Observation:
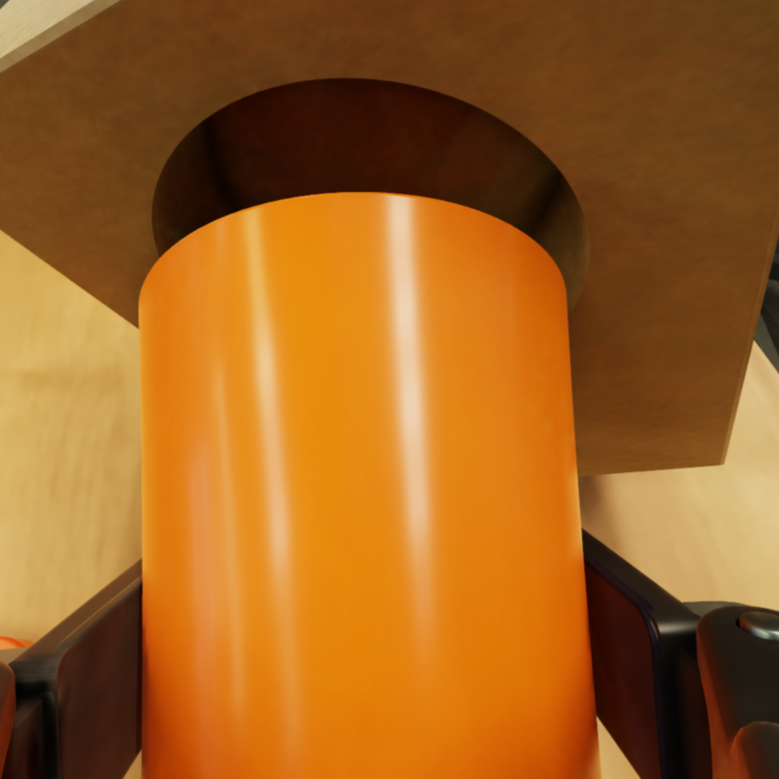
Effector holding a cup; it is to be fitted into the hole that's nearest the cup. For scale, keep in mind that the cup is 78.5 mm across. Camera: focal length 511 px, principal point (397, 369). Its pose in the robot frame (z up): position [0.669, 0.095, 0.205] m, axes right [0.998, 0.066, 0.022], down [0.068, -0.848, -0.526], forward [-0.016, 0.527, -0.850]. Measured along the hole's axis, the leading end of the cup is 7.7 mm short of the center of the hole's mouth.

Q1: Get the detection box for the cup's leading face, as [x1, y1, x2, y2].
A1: [139, 189, 563, 407]
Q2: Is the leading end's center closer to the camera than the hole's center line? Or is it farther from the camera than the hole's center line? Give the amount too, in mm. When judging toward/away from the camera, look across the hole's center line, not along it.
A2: 6.2 mm farther
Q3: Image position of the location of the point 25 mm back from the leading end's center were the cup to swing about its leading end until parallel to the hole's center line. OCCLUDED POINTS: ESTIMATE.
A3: (345, 455)
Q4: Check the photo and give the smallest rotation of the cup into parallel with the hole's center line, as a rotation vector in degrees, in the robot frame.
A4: [-7, 0, -8]
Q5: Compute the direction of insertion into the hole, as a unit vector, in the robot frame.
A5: [0.00, 1.00, 0.00]
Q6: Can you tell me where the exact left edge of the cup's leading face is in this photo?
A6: (149, 336)
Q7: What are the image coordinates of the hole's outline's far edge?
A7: (357, 387)
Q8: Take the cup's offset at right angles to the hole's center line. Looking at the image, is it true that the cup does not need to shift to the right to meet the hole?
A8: No
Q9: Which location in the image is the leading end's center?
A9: (360, 336)
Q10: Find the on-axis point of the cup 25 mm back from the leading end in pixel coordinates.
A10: (365, 460)
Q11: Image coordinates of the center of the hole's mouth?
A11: (371, 286)
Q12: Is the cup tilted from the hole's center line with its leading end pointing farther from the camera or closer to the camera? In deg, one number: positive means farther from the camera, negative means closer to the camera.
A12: -6.0
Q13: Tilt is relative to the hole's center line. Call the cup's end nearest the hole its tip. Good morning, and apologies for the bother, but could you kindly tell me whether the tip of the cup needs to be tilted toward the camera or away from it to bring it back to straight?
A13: Away
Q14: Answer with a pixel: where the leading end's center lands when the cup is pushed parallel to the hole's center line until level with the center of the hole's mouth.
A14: (364, 306)
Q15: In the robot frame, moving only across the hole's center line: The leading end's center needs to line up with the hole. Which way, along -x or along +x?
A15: +x
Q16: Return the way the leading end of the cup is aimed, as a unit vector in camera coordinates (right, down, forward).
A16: [-0.07, -0.91, 0.42]
